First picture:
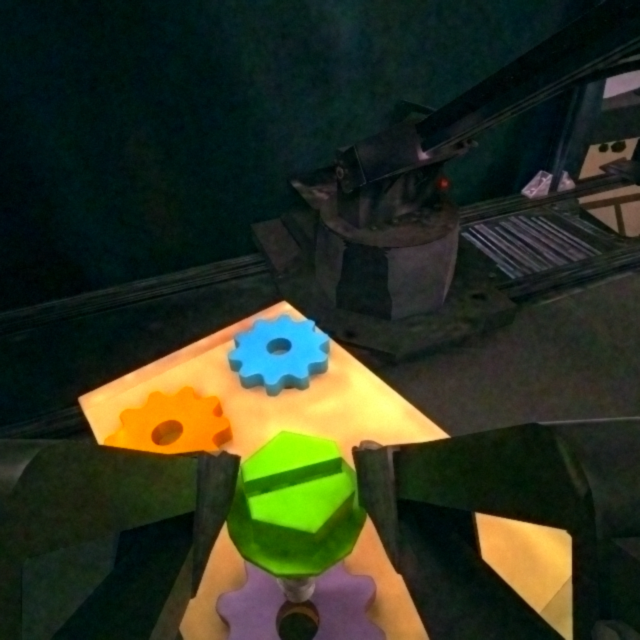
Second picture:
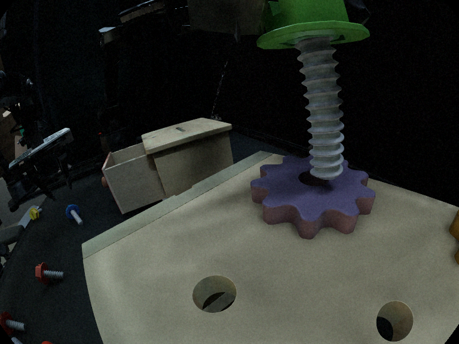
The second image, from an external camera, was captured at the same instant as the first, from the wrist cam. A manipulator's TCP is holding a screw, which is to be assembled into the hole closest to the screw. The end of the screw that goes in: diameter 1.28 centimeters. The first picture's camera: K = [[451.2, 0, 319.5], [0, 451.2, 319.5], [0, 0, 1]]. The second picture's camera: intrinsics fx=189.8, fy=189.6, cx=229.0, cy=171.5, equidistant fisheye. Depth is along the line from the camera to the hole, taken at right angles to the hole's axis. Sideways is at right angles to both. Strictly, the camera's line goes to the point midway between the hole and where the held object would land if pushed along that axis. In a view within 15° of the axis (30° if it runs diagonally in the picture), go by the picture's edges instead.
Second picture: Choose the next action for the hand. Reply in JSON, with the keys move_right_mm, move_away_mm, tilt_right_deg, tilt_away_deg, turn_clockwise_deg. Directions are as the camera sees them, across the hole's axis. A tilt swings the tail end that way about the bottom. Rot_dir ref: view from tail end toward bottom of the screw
{"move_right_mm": -4.2, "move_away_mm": 7.2, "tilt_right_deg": 4, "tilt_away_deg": 3, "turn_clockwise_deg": 0}
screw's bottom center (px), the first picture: (297, 583)
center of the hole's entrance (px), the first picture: (297, 620)
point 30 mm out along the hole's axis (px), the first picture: (288, 580)
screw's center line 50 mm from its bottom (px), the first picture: (299, 499)
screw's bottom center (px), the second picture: (324, 174)
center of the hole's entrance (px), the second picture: (313, 177)
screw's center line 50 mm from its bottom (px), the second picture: (308, 29)
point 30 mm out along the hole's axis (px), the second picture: (315, 105)
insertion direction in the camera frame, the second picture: [0.14, 0.89, 0.44]
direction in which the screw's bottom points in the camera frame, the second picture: [0.23, 0.86, 0.45]
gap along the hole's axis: 6 mm
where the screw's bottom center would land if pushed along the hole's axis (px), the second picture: (323, 187)
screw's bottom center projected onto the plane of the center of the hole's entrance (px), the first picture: (299, 591)
